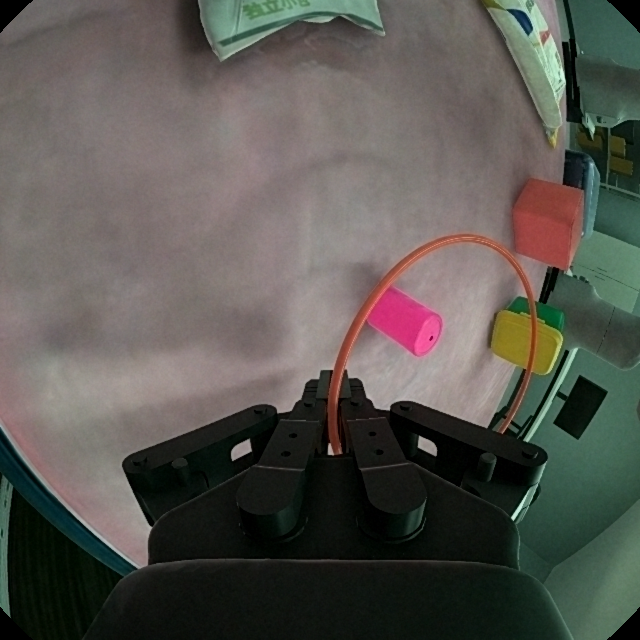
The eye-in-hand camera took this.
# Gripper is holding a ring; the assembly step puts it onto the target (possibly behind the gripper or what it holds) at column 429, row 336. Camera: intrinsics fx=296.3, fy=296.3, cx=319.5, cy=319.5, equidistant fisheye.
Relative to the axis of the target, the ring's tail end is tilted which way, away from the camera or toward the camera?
toward
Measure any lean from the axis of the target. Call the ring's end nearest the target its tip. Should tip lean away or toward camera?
toward
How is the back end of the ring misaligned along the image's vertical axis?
Tilted up
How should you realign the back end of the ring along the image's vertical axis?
Tilt it down
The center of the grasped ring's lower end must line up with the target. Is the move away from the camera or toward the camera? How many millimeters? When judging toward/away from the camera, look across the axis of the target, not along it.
away, 5.9 mm
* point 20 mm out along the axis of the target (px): [455, 352]
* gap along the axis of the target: 32.5 mm
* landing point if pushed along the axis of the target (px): [414, 351]
